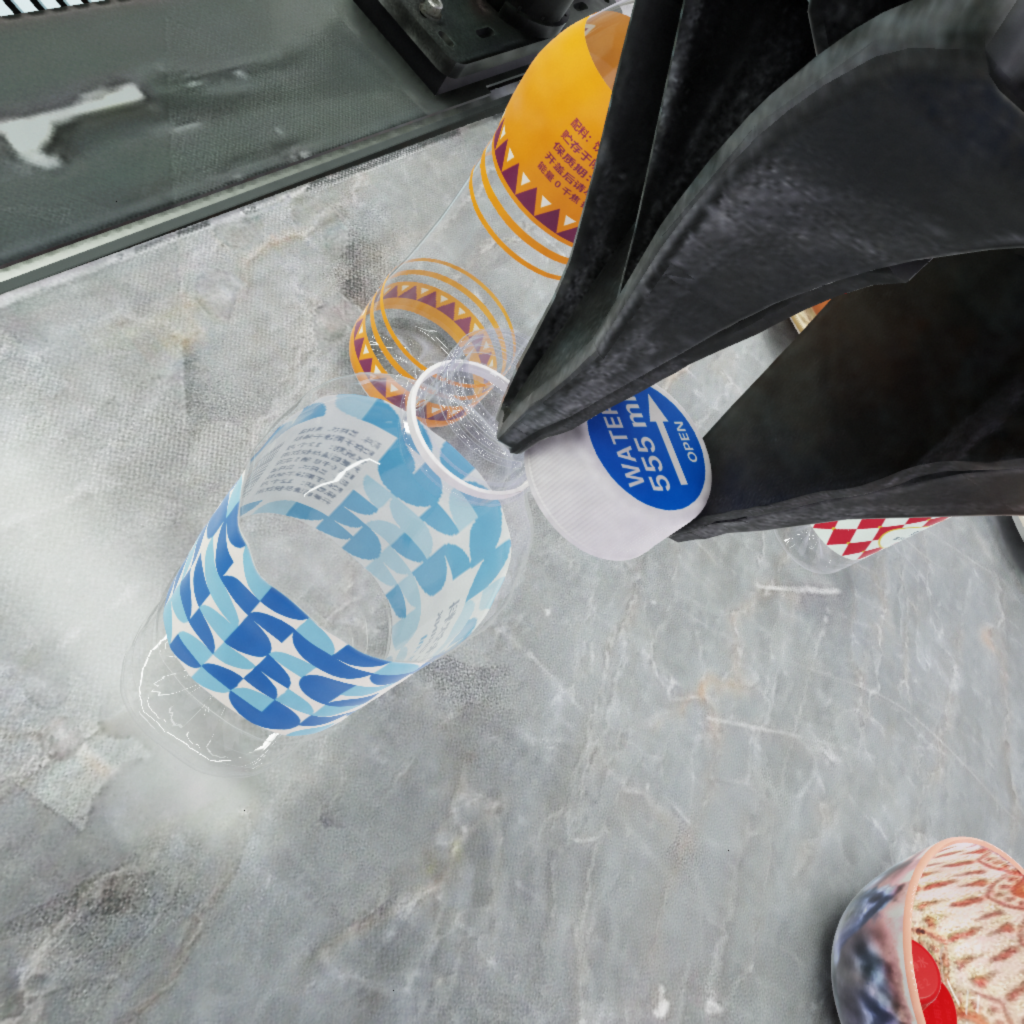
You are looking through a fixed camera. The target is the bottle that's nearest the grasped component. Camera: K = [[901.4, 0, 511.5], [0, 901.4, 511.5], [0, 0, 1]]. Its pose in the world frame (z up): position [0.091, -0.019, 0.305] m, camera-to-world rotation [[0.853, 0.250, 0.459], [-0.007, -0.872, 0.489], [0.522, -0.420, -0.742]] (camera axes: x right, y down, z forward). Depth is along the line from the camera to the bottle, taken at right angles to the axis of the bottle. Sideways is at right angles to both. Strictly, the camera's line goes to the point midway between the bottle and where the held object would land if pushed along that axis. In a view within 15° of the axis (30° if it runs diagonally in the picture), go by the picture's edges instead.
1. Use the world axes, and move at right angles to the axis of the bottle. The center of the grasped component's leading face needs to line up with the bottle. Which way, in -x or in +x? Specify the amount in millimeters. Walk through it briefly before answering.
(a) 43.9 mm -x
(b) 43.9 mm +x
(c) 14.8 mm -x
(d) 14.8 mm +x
Move down in the image ≈ -21.6 mm, along [0.76, -0.65, 0.00]
Move away from the camera ≈ 2.5 mm, along [0.65, 0.76, 0.00]
x: -21.6 × 0.76 + 2.5 × 0.65 = -14.8 mm
Answer: c
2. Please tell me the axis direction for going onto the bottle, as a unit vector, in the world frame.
[0.00, 0.00, -1.00]
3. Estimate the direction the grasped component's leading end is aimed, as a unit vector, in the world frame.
[0.01, 0.00, -1.00]
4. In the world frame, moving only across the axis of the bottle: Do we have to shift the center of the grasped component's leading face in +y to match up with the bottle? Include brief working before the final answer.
Move down in the image ≈ -21.6 mm, along [0.76, -0.65, 0.00]
Move away from the camera ≈ 2.5 mm, along [0.65, 0.76, 0.00]
y: -21.6 × -0.65 + 2.5 × 0.76 = 15.9 mm
Answer: yes
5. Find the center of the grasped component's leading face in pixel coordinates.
[596, 482]
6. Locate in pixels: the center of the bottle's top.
[521, 386]
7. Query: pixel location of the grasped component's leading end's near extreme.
[551, 526]
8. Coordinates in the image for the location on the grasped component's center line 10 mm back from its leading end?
[630, 456]
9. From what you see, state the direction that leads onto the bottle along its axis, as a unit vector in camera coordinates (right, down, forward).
[-0.52, 0.42, 0.74]
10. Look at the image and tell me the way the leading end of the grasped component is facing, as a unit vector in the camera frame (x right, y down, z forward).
[-0.52, 0.42, 0.74]
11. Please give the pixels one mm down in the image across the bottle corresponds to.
5.6
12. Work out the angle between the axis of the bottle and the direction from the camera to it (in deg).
48
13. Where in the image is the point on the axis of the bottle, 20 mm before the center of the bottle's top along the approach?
[586, 322]
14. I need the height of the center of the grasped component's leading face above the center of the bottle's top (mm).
1.0
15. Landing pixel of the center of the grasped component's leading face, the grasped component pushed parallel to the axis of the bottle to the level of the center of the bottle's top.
[592, 484]
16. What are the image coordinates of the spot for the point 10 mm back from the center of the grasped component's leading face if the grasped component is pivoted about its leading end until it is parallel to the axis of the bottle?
[630, 456]
